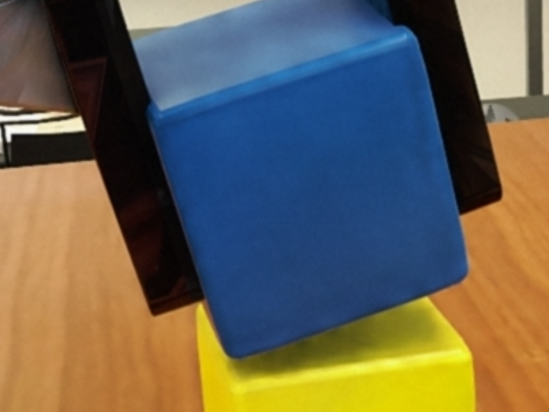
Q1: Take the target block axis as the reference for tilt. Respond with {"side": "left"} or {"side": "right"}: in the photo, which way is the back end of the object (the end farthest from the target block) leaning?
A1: {"side": "left"}

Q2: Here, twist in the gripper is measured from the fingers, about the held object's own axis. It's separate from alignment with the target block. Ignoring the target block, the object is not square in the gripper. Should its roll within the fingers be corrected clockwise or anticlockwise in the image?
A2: Clockwise

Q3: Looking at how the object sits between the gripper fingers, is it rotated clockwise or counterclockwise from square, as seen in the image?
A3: Counterclockwise

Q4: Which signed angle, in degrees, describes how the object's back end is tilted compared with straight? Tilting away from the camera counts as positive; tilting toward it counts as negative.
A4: -6°

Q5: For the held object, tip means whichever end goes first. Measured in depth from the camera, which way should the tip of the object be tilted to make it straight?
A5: Toward the camera
